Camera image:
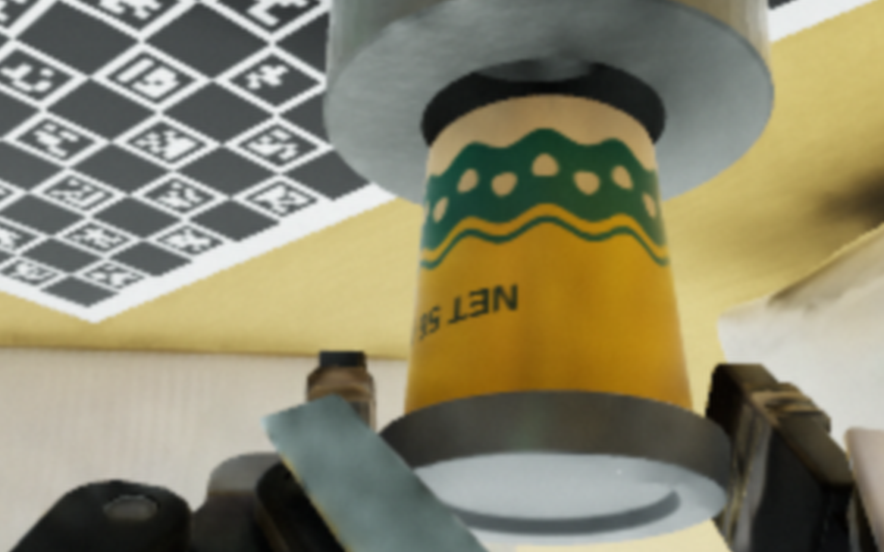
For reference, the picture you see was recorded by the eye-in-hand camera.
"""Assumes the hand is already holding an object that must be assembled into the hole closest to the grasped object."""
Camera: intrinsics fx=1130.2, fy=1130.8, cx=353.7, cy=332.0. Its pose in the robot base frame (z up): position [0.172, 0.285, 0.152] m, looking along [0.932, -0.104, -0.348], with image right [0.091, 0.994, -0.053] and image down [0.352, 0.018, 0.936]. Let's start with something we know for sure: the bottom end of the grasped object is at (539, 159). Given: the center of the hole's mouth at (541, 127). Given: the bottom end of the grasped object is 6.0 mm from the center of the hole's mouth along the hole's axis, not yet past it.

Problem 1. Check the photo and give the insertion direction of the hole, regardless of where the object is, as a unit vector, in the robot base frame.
[0.00, 0.00, -1.00]
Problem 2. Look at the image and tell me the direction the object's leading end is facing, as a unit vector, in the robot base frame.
[0.06, -0.01, -1.00]
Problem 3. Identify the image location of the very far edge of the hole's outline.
(541, 184)
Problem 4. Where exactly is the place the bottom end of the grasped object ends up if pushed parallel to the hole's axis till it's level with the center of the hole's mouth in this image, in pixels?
(538, 126)
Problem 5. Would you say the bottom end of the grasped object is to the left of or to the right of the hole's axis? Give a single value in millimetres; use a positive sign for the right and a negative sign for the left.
0
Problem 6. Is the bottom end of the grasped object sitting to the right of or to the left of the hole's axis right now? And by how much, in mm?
0 mm
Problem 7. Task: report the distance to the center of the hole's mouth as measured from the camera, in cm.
18.8 cm
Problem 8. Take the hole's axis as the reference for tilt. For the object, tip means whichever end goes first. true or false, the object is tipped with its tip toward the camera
false
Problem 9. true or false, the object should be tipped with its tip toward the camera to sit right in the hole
true
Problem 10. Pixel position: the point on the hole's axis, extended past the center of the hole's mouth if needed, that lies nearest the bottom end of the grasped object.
(541, 160)
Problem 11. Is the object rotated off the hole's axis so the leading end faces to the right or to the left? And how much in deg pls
left, 1°
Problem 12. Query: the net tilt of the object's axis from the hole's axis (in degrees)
3°
